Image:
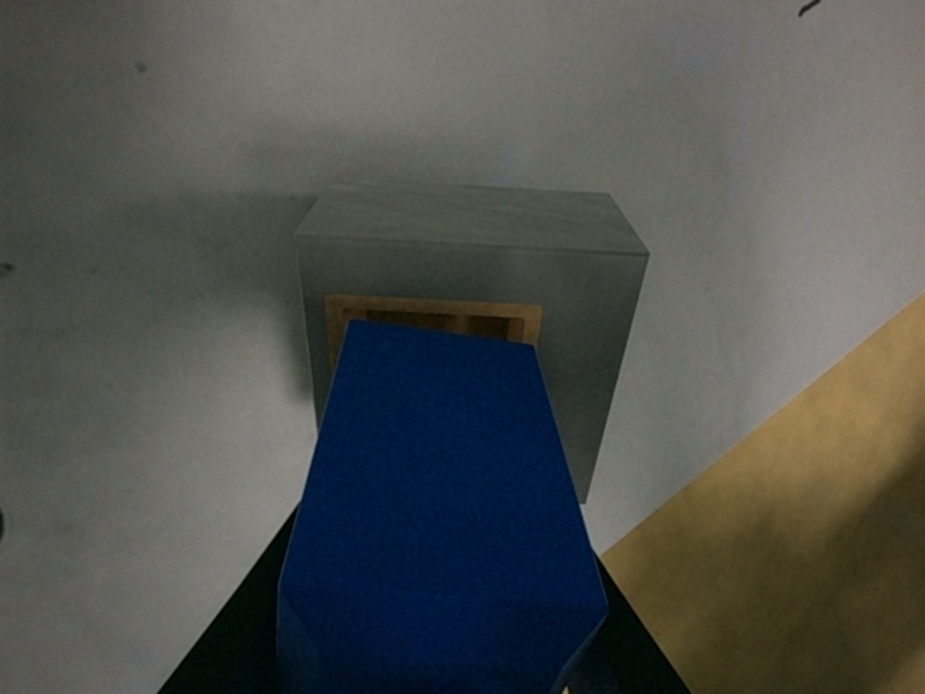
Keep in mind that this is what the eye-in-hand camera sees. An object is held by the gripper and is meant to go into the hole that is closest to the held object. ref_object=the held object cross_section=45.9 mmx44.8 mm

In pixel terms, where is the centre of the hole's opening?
(431, 385)
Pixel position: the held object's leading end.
(429, 403)
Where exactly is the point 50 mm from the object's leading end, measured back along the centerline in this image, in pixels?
(427, 570)
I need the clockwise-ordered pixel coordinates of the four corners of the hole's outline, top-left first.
(340, 308), (525, 317), (507, 450), (350, 443)
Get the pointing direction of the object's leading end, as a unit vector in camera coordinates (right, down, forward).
[-0.04, -0.54, 0.84]
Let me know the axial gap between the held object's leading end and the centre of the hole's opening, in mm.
7.9 mm
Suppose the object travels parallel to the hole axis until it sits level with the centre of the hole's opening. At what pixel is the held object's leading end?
(431, 385)
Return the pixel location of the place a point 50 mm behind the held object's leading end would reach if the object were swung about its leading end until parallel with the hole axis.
(413, 572)
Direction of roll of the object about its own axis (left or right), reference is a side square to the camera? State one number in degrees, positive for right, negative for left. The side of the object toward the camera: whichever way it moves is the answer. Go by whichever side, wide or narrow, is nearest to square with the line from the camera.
9
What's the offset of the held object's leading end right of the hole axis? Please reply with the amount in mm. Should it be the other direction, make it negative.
-0.1
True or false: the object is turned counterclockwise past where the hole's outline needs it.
False
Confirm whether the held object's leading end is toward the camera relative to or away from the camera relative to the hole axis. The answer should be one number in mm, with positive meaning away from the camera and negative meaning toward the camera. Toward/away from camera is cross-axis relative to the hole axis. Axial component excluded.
-0.1
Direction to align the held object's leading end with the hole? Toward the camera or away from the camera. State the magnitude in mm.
away, 0.1 mm
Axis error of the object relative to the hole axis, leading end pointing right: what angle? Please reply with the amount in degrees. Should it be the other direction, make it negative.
-3
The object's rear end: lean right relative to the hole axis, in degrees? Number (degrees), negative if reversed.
3
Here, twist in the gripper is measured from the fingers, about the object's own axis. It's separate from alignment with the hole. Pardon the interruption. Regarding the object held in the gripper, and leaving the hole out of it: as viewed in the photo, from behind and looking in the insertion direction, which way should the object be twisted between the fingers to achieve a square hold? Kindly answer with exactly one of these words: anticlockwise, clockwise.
anticlockwise
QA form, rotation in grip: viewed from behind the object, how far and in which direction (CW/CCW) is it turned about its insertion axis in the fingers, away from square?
9° CW
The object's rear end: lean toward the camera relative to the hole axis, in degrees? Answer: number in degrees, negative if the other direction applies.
1
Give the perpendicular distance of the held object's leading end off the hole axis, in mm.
0.1 mm
